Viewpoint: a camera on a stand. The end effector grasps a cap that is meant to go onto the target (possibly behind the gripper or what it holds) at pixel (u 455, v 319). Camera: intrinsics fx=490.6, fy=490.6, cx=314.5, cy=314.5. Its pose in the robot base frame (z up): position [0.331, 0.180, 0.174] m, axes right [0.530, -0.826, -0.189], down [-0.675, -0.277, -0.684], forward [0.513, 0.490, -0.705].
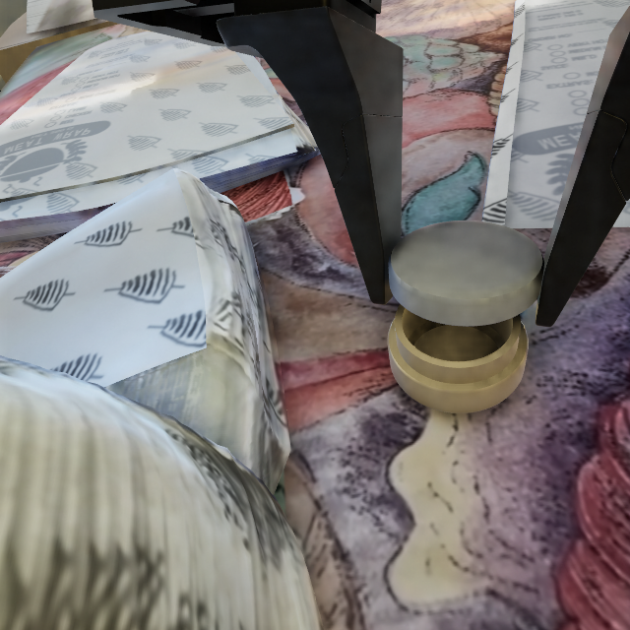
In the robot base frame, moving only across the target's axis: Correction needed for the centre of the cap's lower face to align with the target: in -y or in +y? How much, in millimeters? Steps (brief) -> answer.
Move right ≈ -1.4 mm, along [0.35, -0.94, 0.00]
Move away from the camera ≈ -6.5 mm, along [0.94, 0.35, 0.00]
y: -1.4 × -0.94 + -6.5 × 0.35 = -1.0 mm
So: -y, 1.0 mm
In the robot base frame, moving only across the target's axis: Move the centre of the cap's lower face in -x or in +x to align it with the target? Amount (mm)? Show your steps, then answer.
Move right ≈ -1.4 mm, along [0.35, -0.94, 0.00]
Move away from the camera ≈ -6.5 mm, along [0.94, 0.35, 0.00]
x: -1.4 × 0.35 + -6.5 × 0.94 = -6.6 mm
So: -x, 6.6 mm
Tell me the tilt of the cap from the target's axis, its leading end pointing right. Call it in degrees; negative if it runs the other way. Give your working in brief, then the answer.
Leading end at (462, 280)
10 mm back along its center line: (464, 249)
If it were straight, that would be at (463, 252)
The difference has a component of 1.0 px right
At about 4.02 px/mm, that's 1.0 / 4.02 = 0.2 mm
Its top leans asin(0.2 / 10) = 1° that way, so its leading end points left
So: -1
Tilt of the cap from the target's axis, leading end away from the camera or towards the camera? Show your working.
Leading end at (462, 280)
10 mm back along its center line: (464, 249)
If it were straight, that would be at (463, 252)
The difference has a component of 3.4 px away from the camera
At about 2.48 px/mm, that's 3.4 / 2.48 = 1.4 mm
Its top leans asin(1.4 / 10) = 8° that way, so its leading end points towards the camera
So: Towards
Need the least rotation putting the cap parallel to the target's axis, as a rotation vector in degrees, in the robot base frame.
[1, -8, 0]
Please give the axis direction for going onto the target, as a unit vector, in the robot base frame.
[0.00, 0.00, -1.00]
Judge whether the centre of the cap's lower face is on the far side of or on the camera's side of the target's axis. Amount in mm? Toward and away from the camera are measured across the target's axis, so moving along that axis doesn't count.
Far side, 6.5 mm
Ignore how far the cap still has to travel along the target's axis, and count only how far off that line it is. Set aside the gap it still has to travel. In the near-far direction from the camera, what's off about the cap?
It's too far from the camera.
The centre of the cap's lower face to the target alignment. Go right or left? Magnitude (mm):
Left, 1.4 mm
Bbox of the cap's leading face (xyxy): [389, 243, 540, 327]
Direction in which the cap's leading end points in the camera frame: [0.13, 0.78, 0.62]
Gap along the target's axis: 8.6 mm
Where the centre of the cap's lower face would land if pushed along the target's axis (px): (461, 302)
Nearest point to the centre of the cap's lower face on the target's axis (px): (456, 297)
